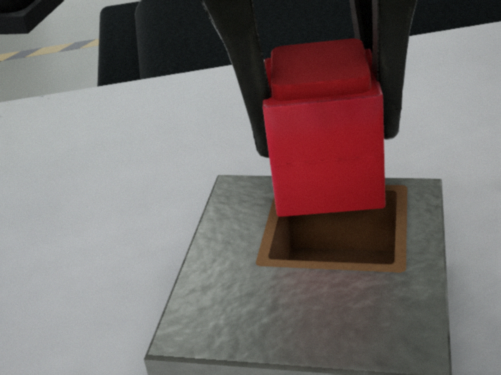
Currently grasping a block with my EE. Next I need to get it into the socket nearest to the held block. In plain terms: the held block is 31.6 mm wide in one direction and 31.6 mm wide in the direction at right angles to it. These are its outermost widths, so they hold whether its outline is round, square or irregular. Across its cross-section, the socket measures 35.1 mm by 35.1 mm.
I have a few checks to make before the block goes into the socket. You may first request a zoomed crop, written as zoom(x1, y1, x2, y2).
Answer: zoom(190, 0, 470, 280)
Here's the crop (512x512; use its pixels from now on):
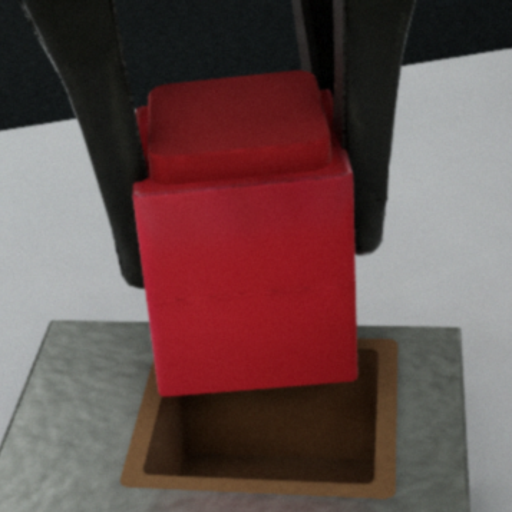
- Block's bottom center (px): (251, 333)
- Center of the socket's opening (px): (266, 408)
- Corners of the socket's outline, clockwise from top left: (174, 344), (379, 349), (374, 484), (141, 474)
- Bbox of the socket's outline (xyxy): [141, 344, 379, 484]
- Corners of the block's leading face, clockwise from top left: (158, 291), (336, 275), (358, 381), (158, 397)
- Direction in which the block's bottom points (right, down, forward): [0.12, 0.82, 0.56]
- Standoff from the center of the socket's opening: 6 mm
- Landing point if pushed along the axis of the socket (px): (253, 362)
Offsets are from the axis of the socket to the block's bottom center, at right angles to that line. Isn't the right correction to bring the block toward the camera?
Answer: Yes
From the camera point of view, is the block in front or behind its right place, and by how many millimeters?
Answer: Behind, 13 mm
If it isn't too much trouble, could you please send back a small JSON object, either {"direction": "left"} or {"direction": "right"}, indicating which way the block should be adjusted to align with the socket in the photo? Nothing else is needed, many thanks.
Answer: {"direction": "right"}
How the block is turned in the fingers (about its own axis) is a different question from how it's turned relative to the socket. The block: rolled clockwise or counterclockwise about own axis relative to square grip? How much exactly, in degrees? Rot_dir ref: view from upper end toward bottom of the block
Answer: Clockwise, 6°
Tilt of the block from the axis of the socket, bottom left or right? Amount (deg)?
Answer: Right, 1°
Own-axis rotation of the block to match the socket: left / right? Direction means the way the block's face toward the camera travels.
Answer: Left
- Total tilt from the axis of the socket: 1°
